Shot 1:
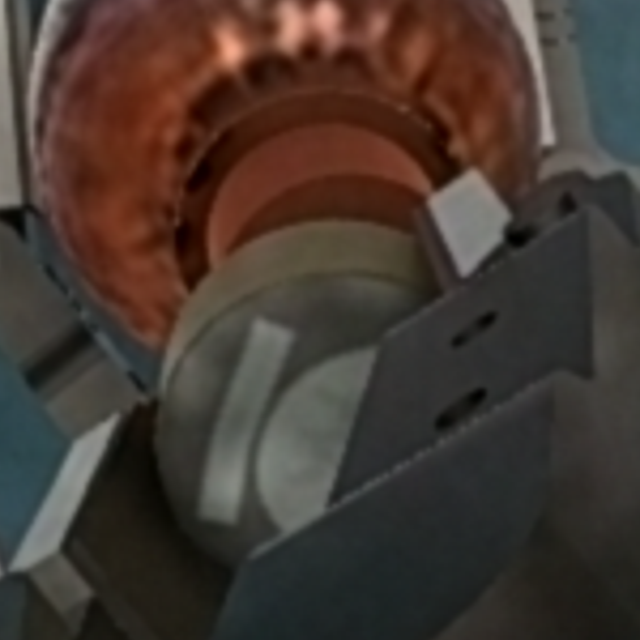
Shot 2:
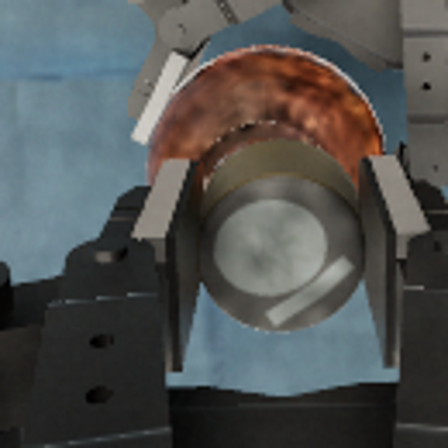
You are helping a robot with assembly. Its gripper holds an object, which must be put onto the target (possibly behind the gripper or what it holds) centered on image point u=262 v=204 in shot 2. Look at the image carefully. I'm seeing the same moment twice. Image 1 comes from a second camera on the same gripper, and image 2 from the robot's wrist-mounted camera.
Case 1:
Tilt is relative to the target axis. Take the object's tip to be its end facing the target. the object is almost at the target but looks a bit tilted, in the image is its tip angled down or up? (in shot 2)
its tip is angled up.
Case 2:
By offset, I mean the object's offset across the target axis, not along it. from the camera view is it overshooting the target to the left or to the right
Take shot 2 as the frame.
to the right
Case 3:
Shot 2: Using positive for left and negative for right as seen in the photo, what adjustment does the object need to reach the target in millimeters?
+4 mm
